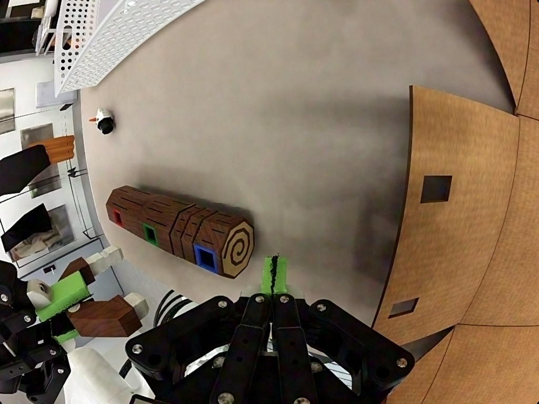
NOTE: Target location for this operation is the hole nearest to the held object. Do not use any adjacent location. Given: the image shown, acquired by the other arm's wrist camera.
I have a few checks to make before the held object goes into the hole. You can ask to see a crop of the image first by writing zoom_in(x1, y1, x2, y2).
zoom_in(90, 200, 190, 300)
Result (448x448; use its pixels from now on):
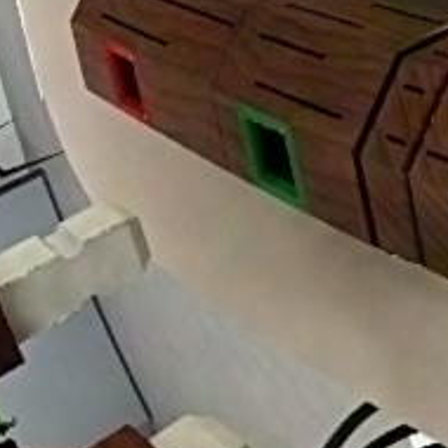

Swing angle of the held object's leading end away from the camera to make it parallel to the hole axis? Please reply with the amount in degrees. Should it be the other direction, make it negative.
0

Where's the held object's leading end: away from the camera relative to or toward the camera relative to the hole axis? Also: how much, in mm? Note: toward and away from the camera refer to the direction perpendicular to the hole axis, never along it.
Away, 2.1 mm

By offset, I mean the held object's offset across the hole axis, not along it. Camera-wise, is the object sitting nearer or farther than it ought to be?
farther

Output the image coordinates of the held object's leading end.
[135, 229]

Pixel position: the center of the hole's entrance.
[270, 157]

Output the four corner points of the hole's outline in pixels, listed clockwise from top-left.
[245, 118], [282, 136], [296, 196], [259, 177]

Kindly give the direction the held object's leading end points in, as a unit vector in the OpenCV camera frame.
[0.46, -0.31, 0.83]

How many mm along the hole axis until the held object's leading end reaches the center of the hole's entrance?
34.2 mm

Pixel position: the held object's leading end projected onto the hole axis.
[138, 227]

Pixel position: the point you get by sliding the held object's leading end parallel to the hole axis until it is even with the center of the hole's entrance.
[267, 160]
